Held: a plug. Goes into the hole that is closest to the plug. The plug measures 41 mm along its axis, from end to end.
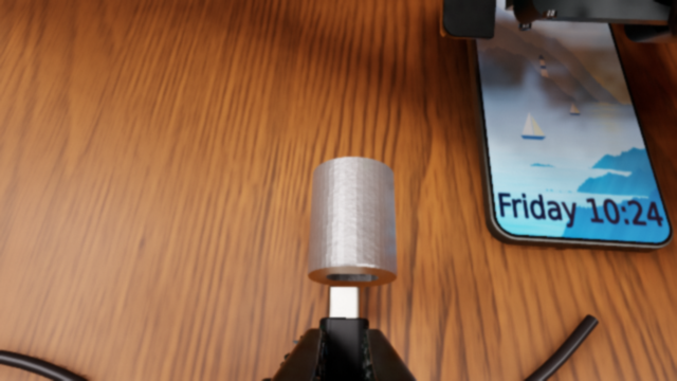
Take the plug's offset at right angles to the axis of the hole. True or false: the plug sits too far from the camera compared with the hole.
True
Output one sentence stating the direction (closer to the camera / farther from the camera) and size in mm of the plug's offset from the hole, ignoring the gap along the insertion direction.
The plug is 3 mm farther from the camera.
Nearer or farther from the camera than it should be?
farther
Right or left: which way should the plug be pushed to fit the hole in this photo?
It should be pushed to the right.
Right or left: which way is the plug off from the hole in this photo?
It's off to the left.
